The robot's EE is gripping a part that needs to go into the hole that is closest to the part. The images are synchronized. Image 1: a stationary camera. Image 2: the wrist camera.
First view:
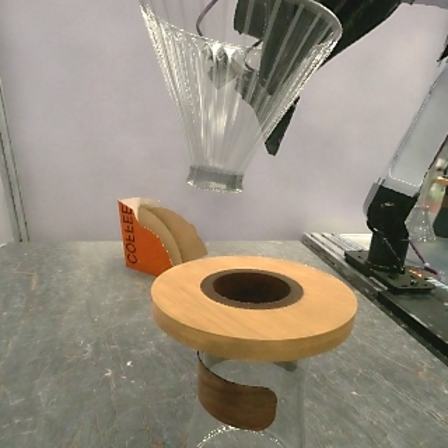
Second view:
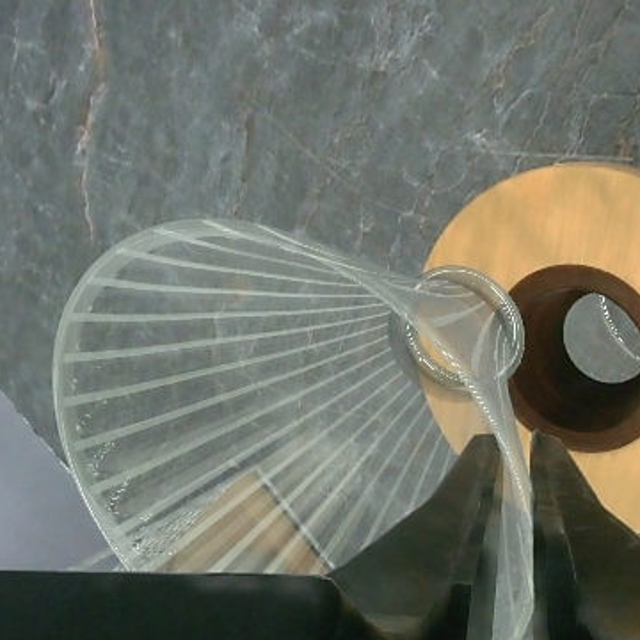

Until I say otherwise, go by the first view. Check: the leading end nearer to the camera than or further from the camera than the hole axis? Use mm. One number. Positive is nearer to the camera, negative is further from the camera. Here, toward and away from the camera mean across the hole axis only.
-9.9

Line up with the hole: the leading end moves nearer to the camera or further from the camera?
Nearer

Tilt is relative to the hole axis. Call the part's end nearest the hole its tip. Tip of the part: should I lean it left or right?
Right.

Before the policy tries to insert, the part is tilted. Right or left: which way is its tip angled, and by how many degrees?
Left, 8 degrees

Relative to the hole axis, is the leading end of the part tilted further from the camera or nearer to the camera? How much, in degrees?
1 degree further

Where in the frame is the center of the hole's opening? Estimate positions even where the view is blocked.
(251, 286)

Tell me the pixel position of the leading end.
(214, 187)

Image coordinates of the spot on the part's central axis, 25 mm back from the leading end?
(221, 141)

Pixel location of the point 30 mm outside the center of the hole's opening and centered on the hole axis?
(254, 237)

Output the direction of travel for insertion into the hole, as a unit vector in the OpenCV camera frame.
[-0.02, 0.93, 0.37]

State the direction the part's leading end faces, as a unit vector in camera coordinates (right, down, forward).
[-0.15, 0.91, 0.39]

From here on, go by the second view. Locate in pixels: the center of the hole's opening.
(575, 362)

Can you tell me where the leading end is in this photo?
(463, 328)

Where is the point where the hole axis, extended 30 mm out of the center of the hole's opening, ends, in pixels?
(535, 392)

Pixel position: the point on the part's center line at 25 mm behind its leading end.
(417, 369)

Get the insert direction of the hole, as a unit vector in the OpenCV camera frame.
[0.45, -0.31, 0.84]

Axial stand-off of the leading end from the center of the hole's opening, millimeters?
56.2 mm

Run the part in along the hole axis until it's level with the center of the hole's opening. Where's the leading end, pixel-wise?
(552, 282)

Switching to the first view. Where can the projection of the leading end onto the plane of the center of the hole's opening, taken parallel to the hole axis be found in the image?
(212, 278)

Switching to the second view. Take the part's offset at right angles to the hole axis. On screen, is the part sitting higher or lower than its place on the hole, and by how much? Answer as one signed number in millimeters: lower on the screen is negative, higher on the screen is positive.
+24.7 mm
